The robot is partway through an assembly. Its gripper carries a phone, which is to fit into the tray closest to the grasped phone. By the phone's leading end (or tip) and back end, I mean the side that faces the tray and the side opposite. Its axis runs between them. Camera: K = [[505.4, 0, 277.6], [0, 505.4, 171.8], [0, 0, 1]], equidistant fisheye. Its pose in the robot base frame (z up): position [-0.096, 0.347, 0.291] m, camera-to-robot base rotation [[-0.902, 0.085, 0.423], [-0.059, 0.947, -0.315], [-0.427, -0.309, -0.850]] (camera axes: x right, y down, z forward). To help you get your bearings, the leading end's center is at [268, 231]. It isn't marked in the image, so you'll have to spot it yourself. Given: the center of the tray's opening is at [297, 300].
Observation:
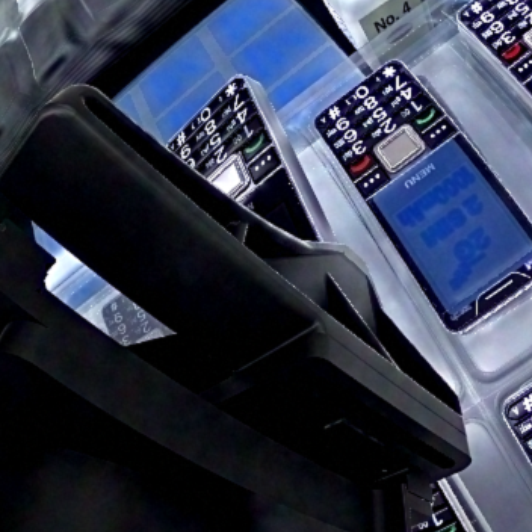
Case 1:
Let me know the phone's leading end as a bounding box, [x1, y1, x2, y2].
[188, 84, 387, 400]
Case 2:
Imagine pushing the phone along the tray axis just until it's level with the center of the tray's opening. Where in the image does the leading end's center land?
[300, 246]
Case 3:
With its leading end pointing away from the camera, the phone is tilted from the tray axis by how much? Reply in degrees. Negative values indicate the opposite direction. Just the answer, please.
-11
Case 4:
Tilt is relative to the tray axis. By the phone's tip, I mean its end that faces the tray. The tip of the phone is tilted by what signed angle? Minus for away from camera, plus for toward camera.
+11°
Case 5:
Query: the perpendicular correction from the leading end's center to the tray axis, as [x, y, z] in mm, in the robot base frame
[0.4, 23.2, 0.0]
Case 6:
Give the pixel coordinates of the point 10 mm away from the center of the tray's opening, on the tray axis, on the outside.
[287, 298]
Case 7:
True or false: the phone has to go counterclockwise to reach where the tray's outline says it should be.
True.
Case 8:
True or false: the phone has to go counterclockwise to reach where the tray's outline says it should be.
True.
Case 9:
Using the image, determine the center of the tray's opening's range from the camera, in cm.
21.4 cm
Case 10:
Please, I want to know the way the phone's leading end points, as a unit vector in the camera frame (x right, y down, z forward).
[0.62, 0.24, 0.75]
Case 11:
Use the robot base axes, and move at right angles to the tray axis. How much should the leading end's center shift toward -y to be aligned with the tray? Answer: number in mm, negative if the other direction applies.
-23
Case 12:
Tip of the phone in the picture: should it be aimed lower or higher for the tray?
lower
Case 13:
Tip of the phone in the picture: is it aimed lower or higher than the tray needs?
higher
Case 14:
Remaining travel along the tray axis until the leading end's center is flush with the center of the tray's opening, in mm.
31 mm
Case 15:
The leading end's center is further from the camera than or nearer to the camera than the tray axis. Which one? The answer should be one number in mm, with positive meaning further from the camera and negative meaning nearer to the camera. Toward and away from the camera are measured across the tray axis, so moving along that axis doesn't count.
6
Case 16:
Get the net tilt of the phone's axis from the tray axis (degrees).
13
